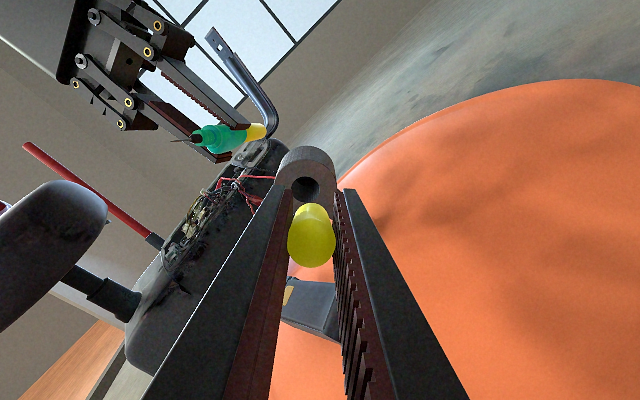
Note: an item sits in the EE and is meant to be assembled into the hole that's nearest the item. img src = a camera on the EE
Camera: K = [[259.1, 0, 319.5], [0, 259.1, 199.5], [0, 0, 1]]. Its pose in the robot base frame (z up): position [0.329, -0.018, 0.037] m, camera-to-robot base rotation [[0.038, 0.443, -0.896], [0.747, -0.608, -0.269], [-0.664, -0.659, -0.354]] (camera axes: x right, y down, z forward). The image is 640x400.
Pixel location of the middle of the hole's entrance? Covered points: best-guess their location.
(305, 189)

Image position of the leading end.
(311, 219)

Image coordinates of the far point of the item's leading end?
(310, 236)

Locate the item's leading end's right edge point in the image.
(328, 221)

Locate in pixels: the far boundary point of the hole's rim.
(304, 202)

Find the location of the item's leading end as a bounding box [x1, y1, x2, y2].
[294, 202, 328, 236]

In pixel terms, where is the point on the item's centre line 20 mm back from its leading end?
(311, 227)

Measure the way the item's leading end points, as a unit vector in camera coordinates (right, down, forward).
[-0.03, -0.08, 1.00]

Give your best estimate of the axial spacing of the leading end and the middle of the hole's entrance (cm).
4.2 cm

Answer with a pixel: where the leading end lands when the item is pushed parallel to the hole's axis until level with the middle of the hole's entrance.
(312, 184)

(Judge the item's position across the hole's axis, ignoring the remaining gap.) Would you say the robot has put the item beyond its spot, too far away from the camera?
No

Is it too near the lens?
Yes

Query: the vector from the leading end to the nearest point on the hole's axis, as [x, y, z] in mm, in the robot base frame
[-0.3, -6.2, 0.2]

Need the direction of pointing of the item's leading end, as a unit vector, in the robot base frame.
[-0.93, -0.24, -0.28]

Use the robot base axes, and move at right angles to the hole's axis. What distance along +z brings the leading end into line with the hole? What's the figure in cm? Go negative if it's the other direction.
0.0

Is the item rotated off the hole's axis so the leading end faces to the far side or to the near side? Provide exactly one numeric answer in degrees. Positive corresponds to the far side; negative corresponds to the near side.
23

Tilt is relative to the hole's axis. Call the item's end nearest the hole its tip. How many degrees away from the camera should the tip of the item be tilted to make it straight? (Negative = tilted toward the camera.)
-23°
